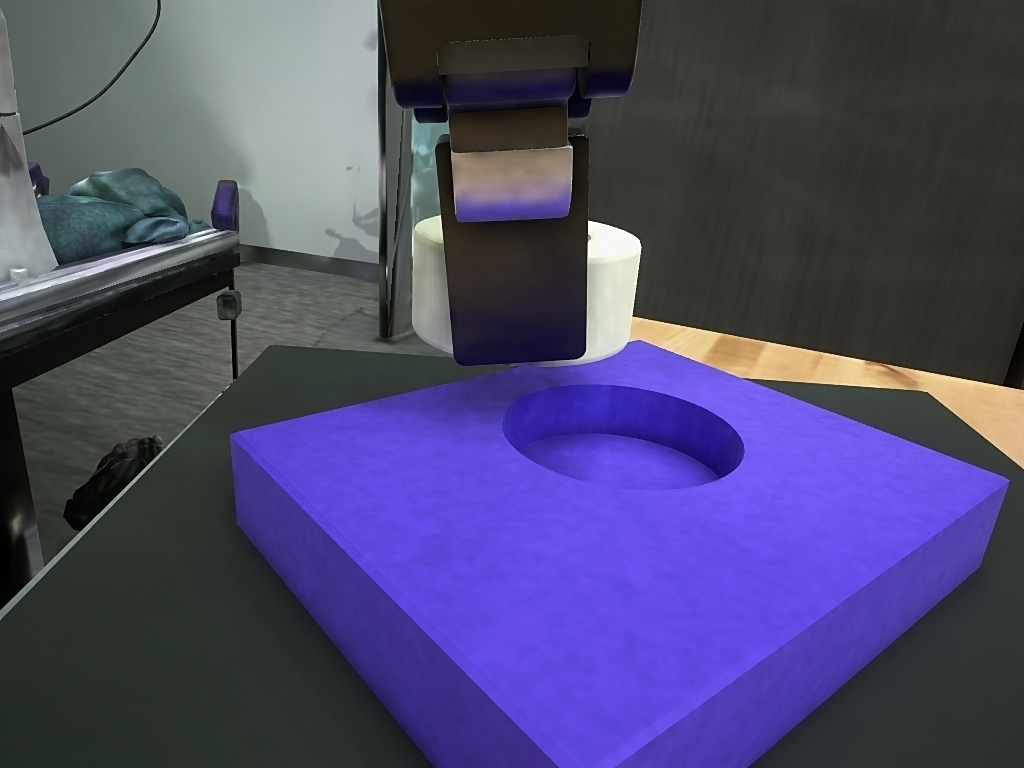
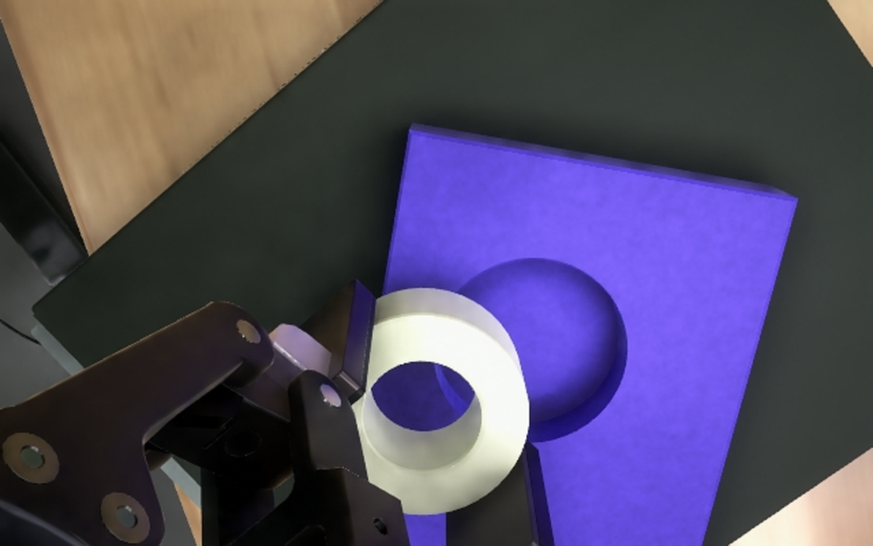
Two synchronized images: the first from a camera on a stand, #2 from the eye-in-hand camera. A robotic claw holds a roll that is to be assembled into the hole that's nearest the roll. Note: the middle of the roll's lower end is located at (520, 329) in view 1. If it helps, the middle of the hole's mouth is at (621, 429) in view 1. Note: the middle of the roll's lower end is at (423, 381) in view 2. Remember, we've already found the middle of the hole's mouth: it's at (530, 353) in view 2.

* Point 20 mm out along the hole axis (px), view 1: (634, 330)
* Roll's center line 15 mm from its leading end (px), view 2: (421, 408)
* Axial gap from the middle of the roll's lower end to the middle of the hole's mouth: 1.40 cm
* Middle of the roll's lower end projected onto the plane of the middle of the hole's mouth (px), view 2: (425, 359)
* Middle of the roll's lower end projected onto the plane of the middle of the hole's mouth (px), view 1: (516, 393)
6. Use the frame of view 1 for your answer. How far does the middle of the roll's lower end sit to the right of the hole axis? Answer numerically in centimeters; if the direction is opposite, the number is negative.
-2.16
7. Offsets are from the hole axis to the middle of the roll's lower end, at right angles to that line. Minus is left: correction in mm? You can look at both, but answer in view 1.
21.6 mm
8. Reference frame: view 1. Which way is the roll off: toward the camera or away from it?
Away from the camera, 12.7 mm.
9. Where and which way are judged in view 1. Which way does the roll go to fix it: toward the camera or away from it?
Toward the camera, 12.7 mm.
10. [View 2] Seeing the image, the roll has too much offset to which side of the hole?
The left
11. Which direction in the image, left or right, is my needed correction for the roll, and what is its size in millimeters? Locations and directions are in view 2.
Right, 25.0 mm
